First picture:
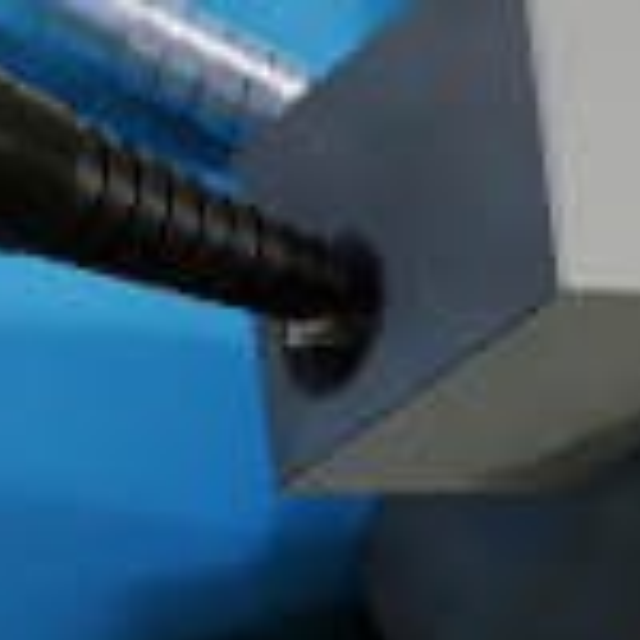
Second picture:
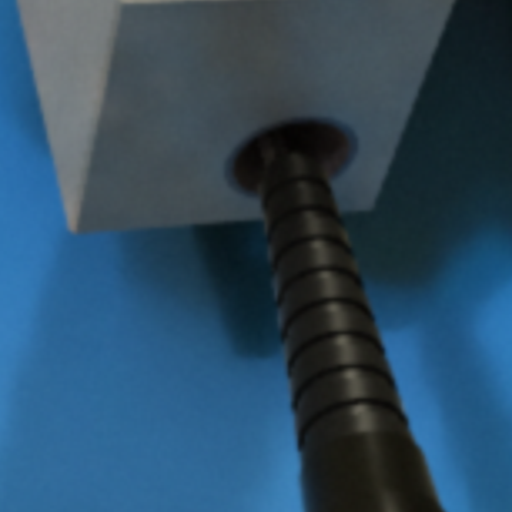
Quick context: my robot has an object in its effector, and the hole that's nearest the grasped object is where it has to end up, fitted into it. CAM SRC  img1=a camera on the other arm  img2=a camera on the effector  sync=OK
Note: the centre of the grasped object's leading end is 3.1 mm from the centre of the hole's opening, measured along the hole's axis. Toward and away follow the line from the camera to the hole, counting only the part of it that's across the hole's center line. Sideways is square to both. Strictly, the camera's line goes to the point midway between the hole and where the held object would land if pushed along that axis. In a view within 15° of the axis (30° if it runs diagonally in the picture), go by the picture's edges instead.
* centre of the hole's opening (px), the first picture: (332, 317)
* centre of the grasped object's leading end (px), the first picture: (321, 287)
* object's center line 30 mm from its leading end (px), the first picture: (81, 199)
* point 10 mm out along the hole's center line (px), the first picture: (242, 315)
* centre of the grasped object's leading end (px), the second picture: (290, 172)
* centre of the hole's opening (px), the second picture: (291, 159)
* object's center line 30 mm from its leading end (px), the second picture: (349, 417)
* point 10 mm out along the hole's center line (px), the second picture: (317, 246)
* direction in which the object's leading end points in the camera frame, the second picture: [-0.17, -0.75, 0.64]
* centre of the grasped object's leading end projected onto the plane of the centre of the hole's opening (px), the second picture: (282, 145)
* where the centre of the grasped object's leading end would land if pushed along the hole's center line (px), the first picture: (349, 288)
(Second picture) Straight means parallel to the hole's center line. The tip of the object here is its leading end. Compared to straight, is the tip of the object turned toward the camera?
No
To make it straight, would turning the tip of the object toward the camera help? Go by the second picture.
Yes
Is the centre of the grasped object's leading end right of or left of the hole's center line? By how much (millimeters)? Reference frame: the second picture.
left, 0.4 mm
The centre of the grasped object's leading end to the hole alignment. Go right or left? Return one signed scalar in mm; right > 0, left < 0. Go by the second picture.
0.4
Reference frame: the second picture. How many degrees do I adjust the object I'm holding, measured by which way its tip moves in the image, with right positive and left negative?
-2.0°
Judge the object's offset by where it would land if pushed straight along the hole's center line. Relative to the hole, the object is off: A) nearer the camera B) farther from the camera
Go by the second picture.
A
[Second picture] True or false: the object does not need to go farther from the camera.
False
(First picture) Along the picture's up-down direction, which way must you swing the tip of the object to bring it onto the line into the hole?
Upward
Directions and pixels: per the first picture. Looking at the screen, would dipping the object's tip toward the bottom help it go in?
No
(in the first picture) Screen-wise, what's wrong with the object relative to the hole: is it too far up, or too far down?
It's too far up on the screen.
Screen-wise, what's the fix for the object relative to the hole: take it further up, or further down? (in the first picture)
Take it further down on the screen.
